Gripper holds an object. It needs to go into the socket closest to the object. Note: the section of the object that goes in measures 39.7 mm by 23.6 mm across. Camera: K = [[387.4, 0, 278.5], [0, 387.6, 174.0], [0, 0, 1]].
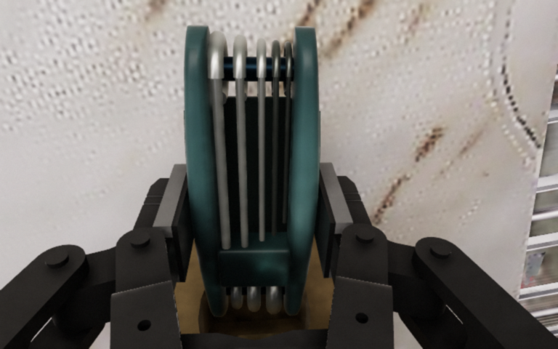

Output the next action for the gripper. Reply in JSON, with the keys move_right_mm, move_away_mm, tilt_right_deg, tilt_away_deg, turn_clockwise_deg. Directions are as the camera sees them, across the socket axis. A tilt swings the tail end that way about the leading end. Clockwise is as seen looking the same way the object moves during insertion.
{"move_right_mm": -0.6, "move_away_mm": 0.3, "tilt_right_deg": -1, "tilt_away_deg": 5, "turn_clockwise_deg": -2}

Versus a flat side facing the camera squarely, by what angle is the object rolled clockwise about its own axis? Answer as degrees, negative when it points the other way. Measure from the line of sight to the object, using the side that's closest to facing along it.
1.3
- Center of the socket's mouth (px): (254, 305)
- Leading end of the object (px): (256, 305)
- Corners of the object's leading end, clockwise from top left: (215, 295), (296, 294), (298, 315), (213, 317)
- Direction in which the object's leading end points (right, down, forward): [-0.02, 0.85, 0.52]

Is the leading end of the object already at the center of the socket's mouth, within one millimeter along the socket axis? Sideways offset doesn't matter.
Yes
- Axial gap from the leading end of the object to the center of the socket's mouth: 0.5 mm
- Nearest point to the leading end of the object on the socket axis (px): (254, 304)
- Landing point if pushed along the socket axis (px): (256, 306)
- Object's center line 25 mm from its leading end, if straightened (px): (254, 257)
